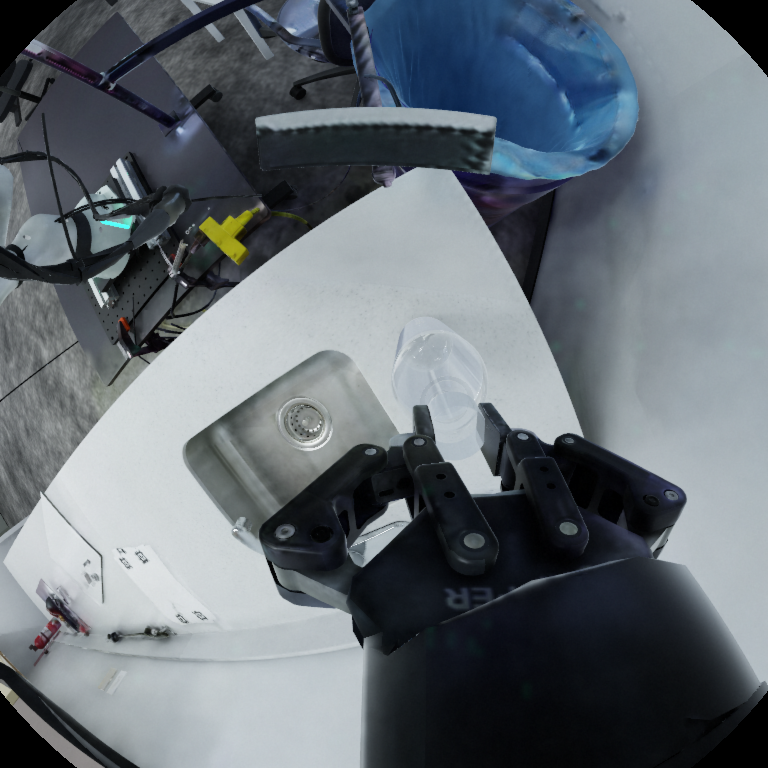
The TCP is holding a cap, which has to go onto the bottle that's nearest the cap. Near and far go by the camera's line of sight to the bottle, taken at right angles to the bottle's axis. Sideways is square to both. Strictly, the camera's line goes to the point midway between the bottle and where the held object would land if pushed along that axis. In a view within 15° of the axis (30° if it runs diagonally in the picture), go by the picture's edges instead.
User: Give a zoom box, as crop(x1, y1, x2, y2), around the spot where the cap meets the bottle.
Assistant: crop(370, 300, 510, 440)
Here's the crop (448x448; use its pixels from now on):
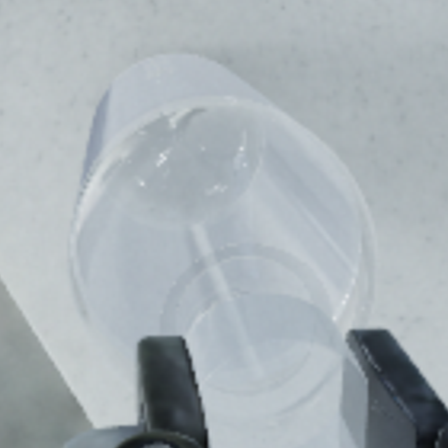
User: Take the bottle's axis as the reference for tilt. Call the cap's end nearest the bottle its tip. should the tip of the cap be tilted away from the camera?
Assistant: yes
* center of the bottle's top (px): (248, 331)
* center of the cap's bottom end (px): (261, 378)
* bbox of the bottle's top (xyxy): [159, 245, 334, 413]
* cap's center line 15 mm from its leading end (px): (277, 423)
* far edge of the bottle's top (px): (275, 409)
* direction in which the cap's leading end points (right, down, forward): [0.02, -0.35, 0.94]
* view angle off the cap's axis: 28 degrees
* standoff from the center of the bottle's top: 28.6 mm
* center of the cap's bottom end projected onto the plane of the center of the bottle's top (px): (242, 324)
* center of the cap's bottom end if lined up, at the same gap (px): (267, 386)
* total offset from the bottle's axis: 1.8 mm
